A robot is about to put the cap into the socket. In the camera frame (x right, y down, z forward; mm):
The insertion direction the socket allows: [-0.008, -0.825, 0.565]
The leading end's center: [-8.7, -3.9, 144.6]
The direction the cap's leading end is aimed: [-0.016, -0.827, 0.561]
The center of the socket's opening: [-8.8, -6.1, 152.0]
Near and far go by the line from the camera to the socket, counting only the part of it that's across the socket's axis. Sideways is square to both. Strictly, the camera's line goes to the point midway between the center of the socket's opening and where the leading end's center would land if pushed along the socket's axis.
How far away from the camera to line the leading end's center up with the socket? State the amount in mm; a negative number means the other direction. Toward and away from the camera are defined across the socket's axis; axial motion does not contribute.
4.9
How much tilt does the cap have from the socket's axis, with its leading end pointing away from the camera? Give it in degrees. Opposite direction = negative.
-0.2
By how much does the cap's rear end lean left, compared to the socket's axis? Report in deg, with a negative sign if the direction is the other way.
-0.5
